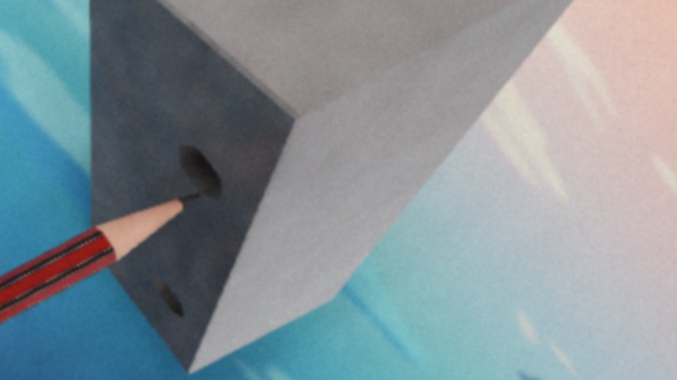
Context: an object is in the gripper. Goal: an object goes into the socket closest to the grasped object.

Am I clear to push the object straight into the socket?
No. Move the object 3.2 mm up in the image and 2.4 mm closer to the camera. Then slide it straight in.
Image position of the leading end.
(200, 193)
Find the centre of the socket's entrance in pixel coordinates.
(199, 172)
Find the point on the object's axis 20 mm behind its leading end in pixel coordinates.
(99, 246)
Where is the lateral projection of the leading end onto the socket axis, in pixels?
(194, 175)
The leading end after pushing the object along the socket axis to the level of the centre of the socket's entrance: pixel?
(205, 190)
